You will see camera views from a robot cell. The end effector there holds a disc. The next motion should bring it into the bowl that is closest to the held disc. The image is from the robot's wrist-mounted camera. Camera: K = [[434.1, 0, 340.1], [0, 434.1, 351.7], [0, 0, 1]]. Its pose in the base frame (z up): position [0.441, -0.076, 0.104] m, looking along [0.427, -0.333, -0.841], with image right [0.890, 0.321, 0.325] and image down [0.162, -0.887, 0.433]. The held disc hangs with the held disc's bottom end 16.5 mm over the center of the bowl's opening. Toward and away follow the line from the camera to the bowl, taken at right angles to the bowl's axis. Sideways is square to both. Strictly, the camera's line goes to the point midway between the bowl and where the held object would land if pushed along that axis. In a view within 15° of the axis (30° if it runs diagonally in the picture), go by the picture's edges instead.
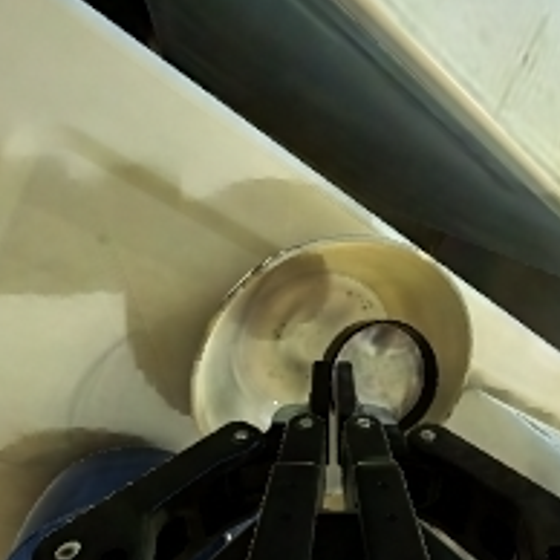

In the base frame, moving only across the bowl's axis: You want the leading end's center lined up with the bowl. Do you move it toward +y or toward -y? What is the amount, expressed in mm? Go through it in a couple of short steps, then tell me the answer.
Move to the right ≈ -12.7 mm, along [0.62, 0.78, 0.00]
Move further from the camera ≈ 7.5 mm, along [0.78, -0.62, 0.00]
y: -12.7 × 0.78 + 7.5 × -0.62 = -14.6 mm
=> -y, 14.6 mm
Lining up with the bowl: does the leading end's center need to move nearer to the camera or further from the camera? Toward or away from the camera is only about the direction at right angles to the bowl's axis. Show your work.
Leading end at (373, 375), bowl at (345, 384)
Gap along the axis ≈ 16.5 mm
Pushed straight in, it lands at (359, 358)
Its miss has a component of 12.9 px nearer to the camera
Scale that way ≈ 1.72 px/mm
Offset = 12.9 / 1.72 = 7.5 mm
=> further
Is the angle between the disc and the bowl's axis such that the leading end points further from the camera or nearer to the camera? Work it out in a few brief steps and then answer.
Leading end at (373, 375)
10 mm back along its center line: (382, 379)
If it were straight, that would be at (382, 386)
The difference has a component of 5.1 px nearer to the camera
At about 1.88 px/mm, that's 5.1 / 1.88 = 2.7 mm
Its rear end leans asin(2.7 / 10) = 16° that way, so its leading end points further from the camera
=> further
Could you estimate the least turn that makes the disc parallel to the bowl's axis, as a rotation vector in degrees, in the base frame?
[18, 6, 0]
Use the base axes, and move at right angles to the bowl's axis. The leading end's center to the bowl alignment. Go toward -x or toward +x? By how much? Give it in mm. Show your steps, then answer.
Move to the right ≈ -12.7 mm, along [0.62, 0.78, 0.00]
Move further from the camera ≈ 7.5 mm, along [0.78, -0.62, 0.00]
x: -12.7 × 0.62 + 7.5 × 0.78 = -2.0 mm
=> -x, 2.0 mm
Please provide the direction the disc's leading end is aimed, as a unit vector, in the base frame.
[0.10, -0.32, -0.94]
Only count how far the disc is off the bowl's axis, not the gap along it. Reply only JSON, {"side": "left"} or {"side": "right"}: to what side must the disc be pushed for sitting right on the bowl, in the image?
{"side": "left"}
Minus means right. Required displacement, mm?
12.7 mm
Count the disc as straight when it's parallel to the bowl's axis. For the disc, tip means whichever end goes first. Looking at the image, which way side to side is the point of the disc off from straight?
Left
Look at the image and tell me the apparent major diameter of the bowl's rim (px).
288 px
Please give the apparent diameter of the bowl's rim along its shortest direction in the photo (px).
234 px
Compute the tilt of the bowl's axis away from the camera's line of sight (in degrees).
37°
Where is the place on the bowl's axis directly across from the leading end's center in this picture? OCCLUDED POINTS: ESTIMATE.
(358, 403)
